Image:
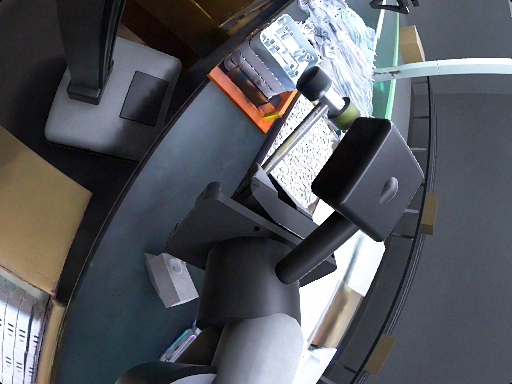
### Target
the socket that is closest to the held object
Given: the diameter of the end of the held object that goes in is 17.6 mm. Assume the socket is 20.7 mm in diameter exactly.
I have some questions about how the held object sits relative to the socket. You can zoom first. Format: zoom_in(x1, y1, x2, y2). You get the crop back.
zoom_in(120, 200, 220, 300)
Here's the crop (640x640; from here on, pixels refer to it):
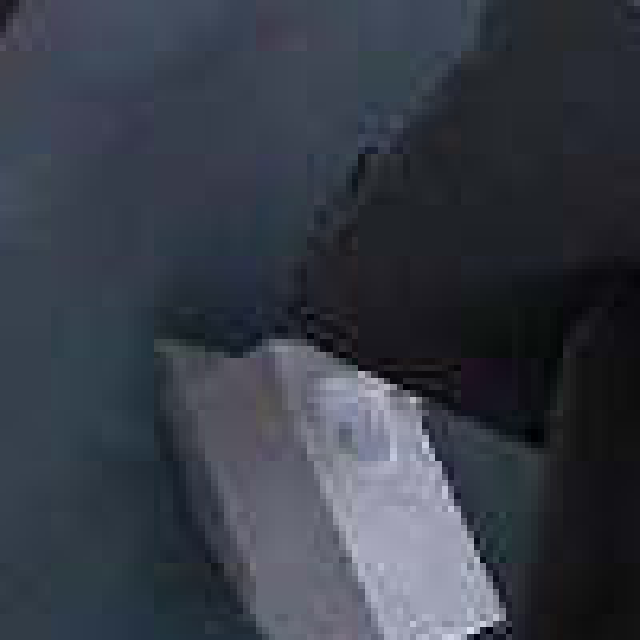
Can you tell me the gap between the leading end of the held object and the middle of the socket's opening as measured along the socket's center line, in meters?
0.014
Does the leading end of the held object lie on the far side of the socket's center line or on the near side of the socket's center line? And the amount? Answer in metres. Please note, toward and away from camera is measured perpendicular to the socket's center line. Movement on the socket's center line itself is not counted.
Hard to tell from this view: somewhere between 0.004 m to the near side and 0.007 m to the far side. A closer look or another angle would help.
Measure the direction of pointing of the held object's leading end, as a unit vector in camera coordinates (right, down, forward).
[-0.63, 0.67, 0.40]
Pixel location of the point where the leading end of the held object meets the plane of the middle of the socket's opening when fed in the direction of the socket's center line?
(358, 423)
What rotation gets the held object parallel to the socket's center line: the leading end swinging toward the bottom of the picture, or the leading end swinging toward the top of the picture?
Up
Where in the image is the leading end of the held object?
(407, 396)
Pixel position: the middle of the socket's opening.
(357, 420)
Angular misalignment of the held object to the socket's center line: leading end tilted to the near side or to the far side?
Far side
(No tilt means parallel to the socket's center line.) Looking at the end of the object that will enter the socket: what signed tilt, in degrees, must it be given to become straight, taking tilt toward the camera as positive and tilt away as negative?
20°
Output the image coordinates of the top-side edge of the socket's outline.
(332, 376)
